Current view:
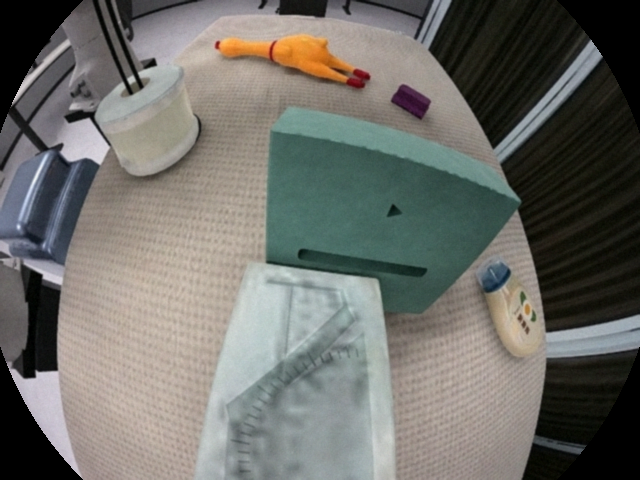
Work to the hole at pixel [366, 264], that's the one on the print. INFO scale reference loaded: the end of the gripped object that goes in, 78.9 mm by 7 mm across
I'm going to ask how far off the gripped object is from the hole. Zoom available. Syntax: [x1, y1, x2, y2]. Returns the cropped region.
[50, 90, 440, 480]
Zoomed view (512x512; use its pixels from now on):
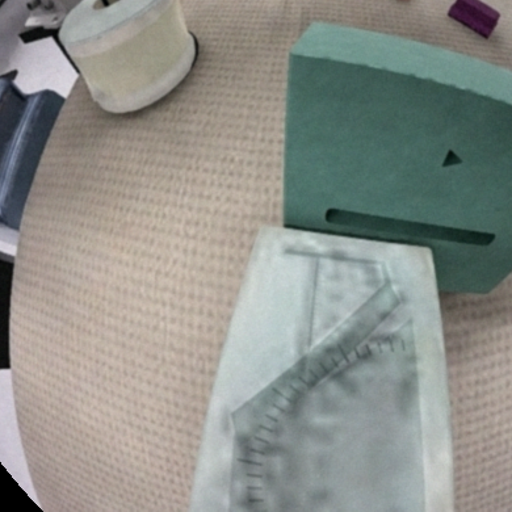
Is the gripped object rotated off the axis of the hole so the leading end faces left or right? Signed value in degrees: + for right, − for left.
-1
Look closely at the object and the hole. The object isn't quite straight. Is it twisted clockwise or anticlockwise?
anticlockwise
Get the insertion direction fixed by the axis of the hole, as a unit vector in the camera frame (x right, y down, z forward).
[0.06, -0.72, 0.69]
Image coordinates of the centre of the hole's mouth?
(416, 229)
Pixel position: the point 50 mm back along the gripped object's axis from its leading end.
(336, 343)
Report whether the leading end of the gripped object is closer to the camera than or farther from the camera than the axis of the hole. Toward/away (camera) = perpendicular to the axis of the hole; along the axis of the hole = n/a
farther
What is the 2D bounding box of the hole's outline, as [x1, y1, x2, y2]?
[324, 207, 498, 246]
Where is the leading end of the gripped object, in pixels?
(346, 239)
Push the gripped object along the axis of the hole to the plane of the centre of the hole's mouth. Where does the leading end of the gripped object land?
(347, 232)
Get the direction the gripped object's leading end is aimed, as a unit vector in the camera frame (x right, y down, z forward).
[0.06, -0.64, 0.77]
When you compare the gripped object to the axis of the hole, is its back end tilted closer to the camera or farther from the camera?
closer
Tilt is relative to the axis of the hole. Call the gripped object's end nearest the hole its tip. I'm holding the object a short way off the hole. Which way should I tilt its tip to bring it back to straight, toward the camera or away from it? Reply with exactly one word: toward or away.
toward
